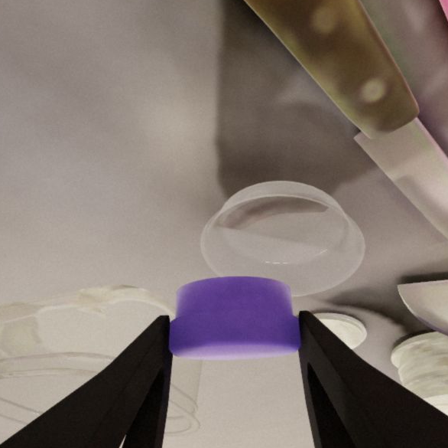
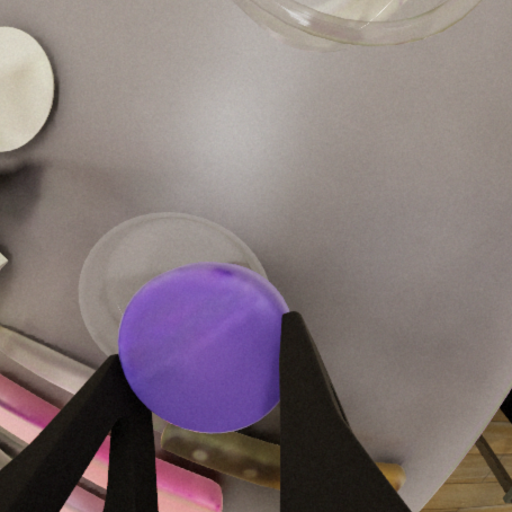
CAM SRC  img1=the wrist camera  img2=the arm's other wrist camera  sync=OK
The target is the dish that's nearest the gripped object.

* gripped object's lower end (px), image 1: (233, 293)
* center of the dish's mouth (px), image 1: (280, 252)
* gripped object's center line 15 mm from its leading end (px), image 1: (234, 340)
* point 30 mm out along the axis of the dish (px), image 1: (278, 328)
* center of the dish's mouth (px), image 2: (172, 307)
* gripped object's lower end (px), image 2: (220, 333)
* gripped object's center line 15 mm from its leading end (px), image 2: (203, 351)
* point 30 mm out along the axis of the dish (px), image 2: (156, 362)
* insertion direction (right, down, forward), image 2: [0.04, -0.15, 0.99]
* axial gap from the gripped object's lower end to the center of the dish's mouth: 20.3 mm
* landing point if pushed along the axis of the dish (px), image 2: (222, 298)
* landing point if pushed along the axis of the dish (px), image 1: (239, 245)
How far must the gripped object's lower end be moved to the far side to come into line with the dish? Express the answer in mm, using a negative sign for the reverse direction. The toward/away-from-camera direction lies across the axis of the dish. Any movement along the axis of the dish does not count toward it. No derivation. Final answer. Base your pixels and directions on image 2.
+5.8
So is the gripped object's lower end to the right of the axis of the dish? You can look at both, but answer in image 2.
yes
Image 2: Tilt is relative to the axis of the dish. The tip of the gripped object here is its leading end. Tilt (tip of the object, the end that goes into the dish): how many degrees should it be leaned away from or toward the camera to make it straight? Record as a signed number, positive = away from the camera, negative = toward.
-11°
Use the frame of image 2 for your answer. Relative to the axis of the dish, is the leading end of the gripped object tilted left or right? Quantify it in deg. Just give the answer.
right, 15°
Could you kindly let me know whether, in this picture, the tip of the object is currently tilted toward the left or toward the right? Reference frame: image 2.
The tip is tilted toward the right.
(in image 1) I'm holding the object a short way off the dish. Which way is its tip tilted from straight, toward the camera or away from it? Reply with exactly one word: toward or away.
toward
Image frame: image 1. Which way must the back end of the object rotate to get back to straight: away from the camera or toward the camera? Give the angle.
Toward the camera, 17°
